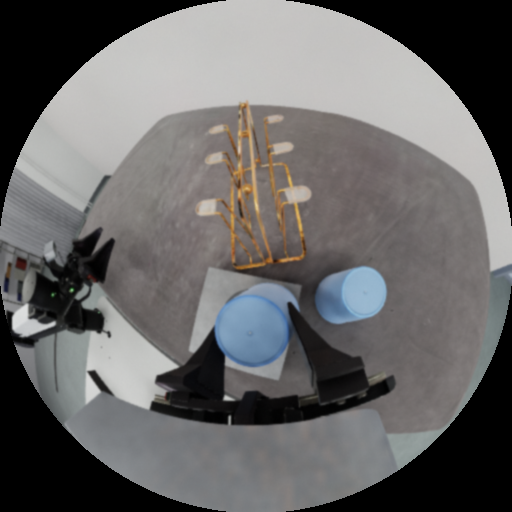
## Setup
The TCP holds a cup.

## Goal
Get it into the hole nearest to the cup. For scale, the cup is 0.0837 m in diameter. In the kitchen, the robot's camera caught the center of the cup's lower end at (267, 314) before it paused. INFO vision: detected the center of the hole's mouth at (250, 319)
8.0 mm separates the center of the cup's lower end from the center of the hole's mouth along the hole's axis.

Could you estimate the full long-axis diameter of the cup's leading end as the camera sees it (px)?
63 px

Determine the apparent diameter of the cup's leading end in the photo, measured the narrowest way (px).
61 px

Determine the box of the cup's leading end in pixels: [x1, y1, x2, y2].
[236, 282, 299, 344]

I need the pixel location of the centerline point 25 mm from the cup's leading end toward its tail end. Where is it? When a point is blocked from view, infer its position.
(264, 317)

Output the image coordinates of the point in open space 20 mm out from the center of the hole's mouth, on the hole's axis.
(247, 320)

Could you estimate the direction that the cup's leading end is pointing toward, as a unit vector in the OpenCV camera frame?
[0.18, 0.20, 0.96]

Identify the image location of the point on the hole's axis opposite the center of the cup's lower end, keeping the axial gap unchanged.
(249, 319)

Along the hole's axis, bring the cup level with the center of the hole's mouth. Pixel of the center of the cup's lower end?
(268, 314)

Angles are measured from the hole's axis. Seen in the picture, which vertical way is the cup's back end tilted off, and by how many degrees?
Down, 5°

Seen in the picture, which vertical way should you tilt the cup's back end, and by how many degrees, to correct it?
Up, 5°

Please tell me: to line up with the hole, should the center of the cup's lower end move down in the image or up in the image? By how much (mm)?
Down, 7.1 mm

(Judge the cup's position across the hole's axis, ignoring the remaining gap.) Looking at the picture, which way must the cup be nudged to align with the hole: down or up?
Down
